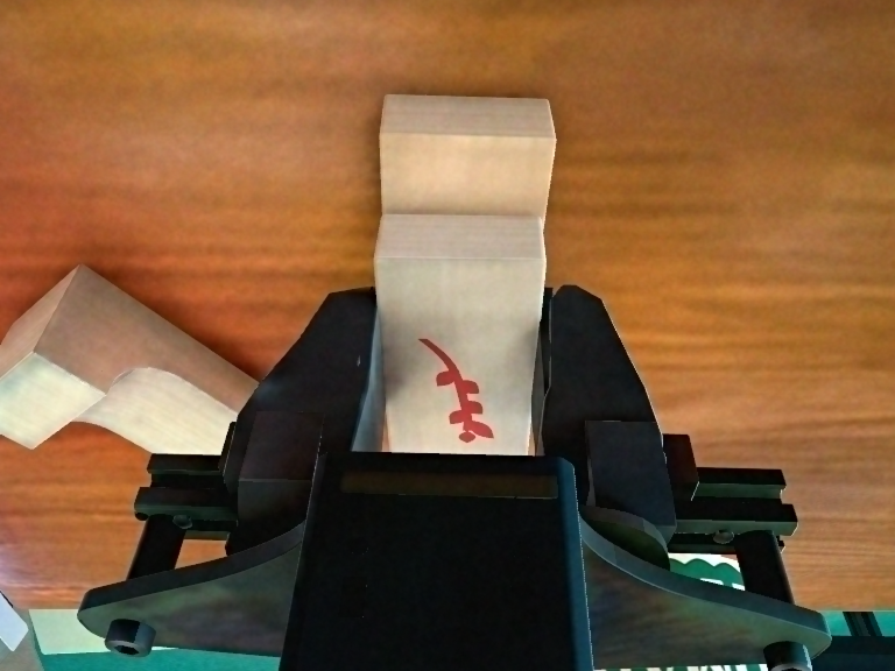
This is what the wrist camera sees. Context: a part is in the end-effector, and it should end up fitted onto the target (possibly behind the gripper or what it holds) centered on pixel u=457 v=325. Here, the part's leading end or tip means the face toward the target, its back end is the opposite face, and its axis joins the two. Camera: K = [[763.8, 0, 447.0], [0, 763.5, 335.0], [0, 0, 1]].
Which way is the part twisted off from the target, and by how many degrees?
Counterclockwise, 2°
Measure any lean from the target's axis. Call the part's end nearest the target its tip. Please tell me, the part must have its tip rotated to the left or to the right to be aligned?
To the left.
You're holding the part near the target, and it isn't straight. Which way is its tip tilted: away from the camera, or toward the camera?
away
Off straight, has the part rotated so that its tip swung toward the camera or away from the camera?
Away from the camera
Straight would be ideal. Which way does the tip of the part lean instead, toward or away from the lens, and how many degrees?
Away from the lens, 3°
